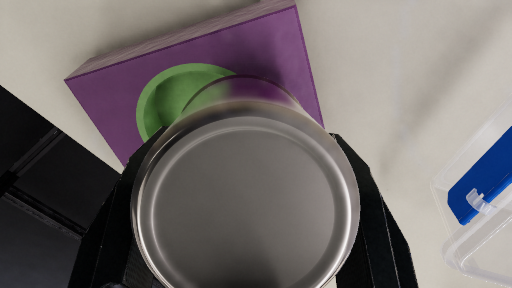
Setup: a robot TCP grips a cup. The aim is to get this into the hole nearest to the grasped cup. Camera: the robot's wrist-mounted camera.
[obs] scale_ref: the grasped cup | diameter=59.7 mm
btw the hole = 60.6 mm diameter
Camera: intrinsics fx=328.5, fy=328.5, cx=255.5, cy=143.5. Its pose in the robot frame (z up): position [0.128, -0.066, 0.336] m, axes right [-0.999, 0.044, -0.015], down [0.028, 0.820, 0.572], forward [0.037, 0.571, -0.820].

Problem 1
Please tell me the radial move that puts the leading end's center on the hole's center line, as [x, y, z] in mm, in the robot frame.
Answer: [22.1, 5.7, 0.0]
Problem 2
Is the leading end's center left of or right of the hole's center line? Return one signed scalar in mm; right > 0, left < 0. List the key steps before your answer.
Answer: Leading end at [243, 143], hole at [203, 126]
Gap along the axis ≈ 24.2 mm
Pushed straight in, it lands at [245, 115]
Its miss has a component of 39.7 px right
Scale that way ≈ 1.99 px/mm
Offset = 39.7 / 1.99 = 19.9 mm
Answer: 19.9
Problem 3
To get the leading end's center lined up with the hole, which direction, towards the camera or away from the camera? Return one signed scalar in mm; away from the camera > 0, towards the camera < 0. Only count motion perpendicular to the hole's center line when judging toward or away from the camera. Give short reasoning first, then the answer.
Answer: Leading end at [243, 143], hole at [203, 126]
Gap along the axis ≈ 24.2 mm
Pushed straight in, it lands at [245, 115]
Its miss has a component of 18.6 px towards the camera
Scale that way ≈ 1.69 px/mm
Offset = 18.6 / 1.69 = 11.0 mm
Answer: 11.0
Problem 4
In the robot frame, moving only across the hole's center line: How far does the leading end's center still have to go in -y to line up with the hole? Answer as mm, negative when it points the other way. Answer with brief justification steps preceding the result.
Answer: Move right ≈ -20.0 mm, along [-0.97, 0.25, 0.00]
Move away from the camera ≈ 11.0 mm, along [0.25, 0.97, 0.00]
y: -20.0 × 0.25 + 11.0 × 0.97 = 5.7 mm
Answer: -5.7
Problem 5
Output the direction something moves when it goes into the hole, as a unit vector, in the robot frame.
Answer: [0.00, 0.00, -1.00]
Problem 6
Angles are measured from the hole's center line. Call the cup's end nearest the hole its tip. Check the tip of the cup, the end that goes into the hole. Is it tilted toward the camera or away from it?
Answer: Away from it
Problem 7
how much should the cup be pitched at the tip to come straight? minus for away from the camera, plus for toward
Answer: +23°
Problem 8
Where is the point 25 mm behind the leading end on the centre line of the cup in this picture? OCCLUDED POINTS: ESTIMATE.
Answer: [244, 157]
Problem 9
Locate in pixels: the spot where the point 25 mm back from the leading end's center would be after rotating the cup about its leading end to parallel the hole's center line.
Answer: [240, 181]
